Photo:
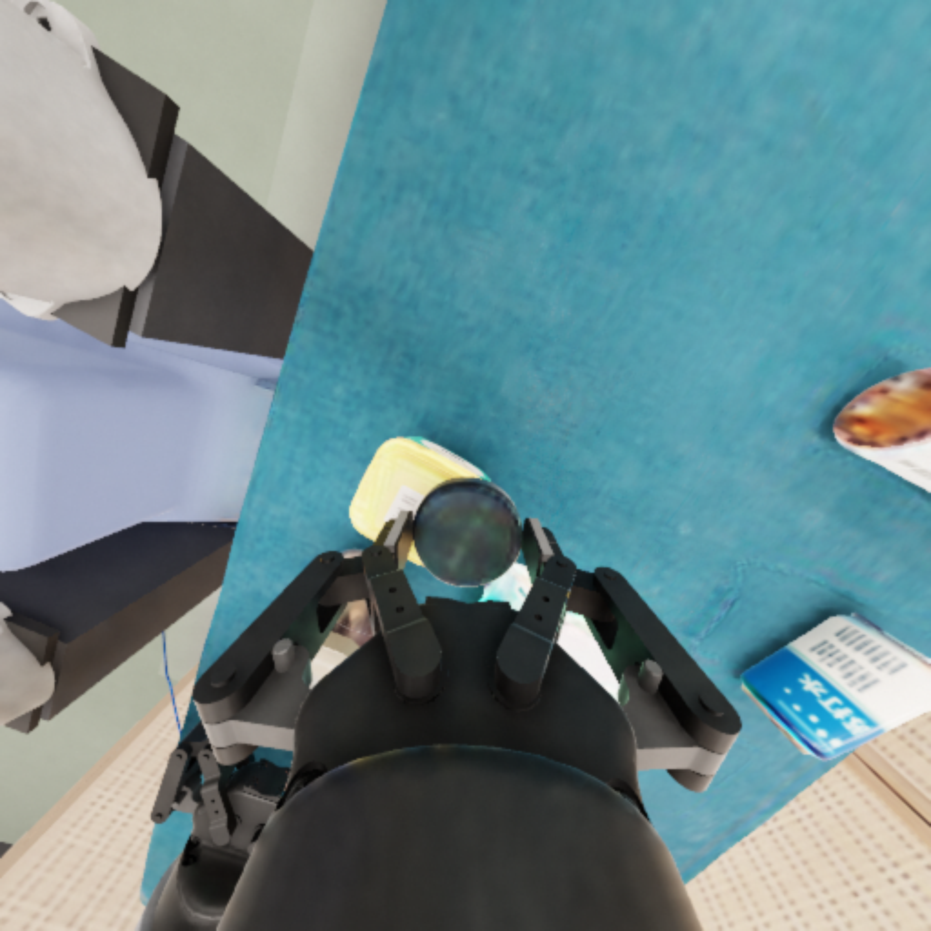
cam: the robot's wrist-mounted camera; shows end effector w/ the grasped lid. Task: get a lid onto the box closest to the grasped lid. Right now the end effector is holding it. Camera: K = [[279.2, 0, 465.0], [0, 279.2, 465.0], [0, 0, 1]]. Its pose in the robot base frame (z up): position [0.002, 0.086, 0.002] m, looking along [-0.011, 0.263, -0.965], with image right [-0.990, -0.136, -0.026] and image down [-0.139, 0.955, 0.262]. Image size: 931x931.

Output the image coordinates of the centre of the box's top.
(423, 516)

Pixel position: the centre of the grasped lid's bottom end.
(466, 528)

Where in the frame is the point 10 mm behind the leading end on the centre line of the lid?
(466, 535)

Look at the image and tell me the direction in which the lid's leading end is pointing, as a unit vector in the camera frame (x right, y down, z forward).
[0.02, -0.24, 0.97]

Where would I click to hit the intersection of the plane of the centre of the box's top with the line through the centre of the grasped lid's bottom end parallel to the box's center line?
(466, 526)

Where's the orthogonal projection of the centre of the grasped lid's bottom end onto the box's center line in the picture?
(423, 517)

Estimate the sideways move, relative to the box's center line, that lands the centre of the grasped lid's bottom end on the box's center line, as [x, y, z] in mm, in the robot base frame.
[27.9, -2.9, 0.0]

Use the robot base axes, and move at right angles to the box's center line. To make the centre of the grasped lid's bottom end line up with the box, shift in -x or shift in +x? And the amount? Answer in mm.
+x, 27.9 mm

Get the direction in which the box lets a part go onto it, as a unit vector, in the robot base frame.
[0.00, 0.00, -1.00]

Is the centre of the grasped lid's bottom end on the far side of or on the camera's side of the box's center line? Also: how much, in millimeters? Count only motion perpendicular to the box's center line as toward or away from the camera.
far side, 0.9 mm

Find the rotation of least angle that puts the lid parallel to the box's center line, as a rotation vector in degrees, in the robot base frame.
[-1, 0, 0]
